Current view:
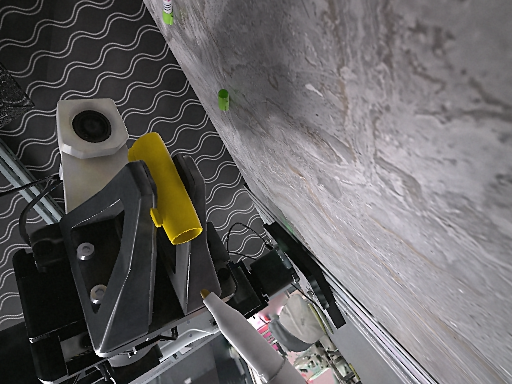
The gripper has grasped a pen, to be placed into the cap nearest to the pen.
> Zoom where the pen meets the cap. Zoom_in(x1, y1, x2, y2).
zoom_in(110, 144, 350, 384)
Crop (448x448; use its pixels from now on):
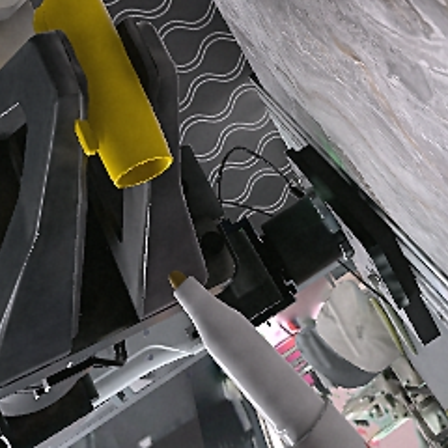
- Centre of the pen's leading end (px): [171, 272]
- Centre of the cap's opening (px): [144, 172]
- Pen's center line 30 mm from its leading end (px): [295, 411]
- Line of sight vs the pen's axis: 88°
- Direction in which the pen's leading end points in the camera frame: [-0.69, -0.71, 0.14]
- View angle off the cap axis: 72°
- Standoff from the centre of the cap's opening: 17.6 mm
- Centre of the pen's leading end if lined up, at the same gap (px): [185, 263]
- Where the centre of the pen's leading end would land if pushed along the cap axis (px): [131, 181]

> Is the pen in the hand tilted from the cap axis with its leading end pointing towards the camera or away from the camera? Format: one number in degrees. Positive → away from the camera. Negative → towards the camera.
-7

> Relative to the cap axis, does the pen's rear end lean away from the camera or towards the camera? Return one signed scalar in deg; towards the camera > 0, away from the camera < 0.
-7

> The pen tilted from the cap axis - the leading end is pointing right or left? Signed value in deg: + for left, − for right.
+17

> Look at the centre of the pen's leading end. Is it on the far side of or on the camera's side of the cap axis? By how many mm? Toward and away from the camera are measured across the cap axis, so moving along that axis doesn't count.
Far side, 1.6 mm
